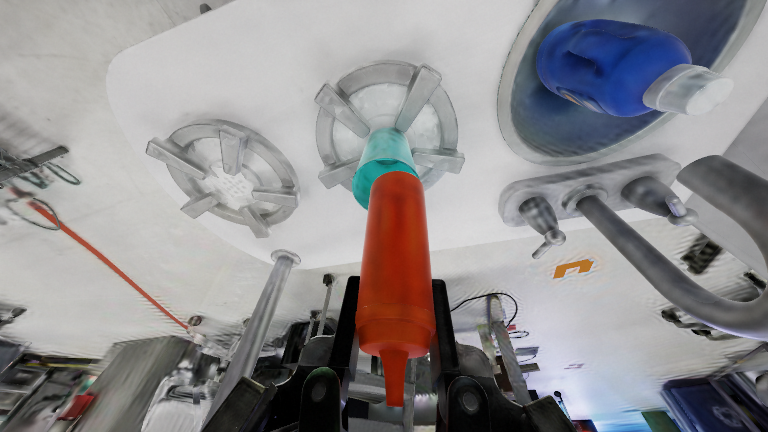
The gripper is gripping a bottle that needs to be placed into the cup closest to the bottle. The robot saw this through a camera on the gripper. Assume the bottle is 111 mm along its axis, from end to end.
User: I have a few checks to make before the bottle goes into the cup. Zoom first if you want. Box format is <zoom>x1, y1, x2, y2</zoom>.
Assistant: <zoom>230, 52, 610, 432</zoom>
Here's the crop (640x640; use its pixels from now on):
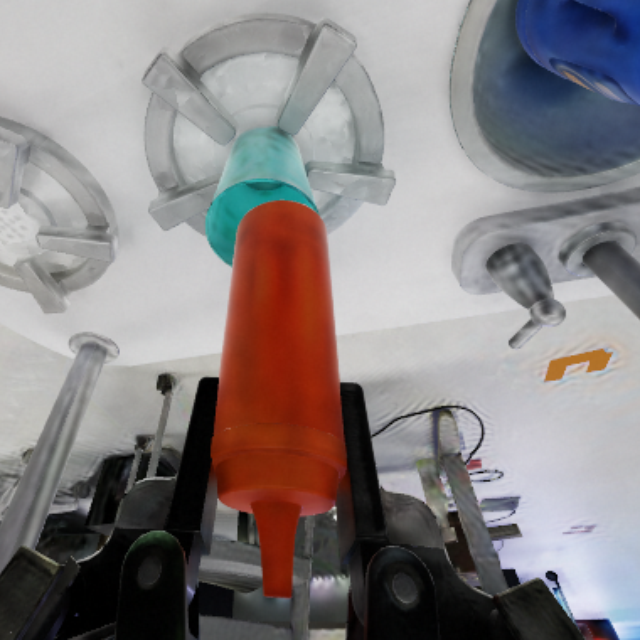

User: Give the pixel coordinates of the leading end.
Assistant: (281, 236)

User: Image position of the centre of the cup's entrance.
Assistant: (263, 232)

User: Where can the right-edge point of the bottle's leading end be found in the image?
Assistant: (326, 236)

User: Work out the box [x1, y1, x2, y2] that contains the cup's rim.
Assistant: [208, 182, 317, 272]

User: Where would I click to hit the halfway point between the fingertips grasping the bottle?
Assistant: (278, 394)

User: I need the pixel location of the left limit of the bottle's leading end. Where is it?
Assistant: (237, 235)

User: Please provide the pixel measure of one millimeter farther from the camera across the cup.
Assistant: 2.0

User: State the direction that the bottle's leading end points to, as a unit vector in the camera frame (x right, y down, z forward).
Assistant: [0.05, -0.72, 0.69]

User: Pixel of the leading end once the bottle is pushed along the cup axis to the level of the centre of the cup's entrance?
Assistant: (281, 226)

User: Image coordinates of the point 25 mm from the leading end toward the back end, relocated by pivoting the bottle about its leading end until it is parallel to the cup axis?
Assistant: (282, 278)

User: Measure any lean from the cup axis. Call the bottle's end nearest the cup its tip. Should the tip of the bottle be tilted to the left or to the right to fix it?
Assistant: The tip should be tilted to the left.

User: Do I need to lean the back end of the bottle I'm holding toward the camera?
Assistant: Yes.

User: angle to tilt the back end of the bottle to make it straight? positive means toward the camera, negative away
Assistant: +4°

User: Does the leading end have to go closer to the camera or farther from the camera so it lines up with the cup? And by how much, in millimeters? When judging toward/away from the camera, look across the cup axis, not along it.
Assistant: 3.1 mm farther

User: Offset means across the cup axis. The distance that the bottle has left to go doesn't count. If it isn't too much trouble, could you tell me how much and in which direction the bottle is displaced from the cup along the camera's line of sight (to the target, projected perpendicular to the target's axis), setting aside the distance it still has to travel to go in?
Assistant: 3.1 mm toward the camera
